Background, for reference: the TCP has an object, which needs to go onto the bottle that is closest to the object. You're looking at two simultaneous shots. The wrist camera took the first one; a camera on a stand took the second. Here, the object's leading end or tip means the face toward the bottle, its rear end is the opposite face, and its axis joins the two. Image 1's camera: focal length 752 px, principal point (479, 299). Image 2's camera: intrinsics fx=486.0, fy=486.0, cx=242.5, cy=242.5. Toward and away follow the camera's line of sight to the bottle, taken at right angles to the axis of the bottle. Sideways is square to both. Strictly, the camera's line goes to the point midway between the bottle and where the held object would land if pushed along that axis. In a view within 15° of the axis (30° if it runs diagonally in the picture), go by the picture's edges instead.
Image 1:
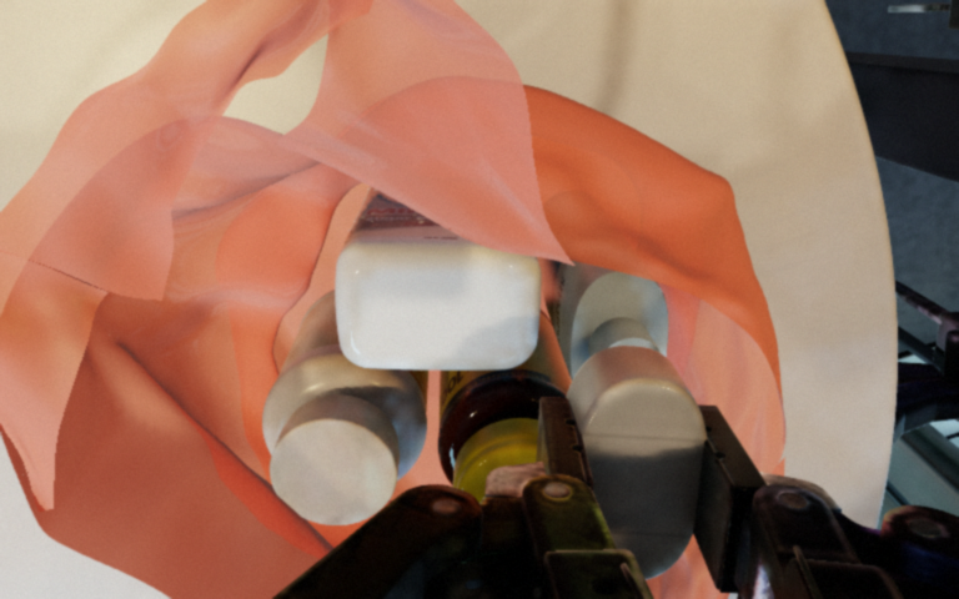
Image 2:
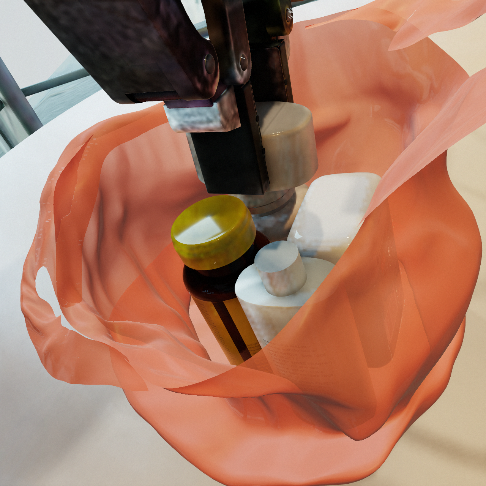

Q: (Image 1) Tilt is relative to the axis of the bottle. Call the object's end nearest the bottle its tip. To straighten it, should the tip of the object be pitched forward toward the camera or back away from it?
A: The tip should be pitched forward toward the camera.
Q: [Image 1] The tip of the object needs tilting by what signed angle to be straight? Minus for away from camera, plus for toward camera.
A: +7°
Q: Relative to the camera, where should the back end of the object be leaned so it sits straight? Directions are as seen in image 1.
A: Away from the camera
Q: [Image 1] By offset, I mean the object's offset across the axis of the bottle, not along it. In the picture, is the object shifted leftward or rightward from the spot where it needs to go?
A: It's shifted leftward.
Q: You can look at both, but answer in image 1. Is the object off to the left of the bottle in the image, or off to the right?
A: It's off to the left.
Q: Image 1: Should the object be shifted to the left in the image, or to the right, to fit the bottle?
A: It should be shifted to the right.
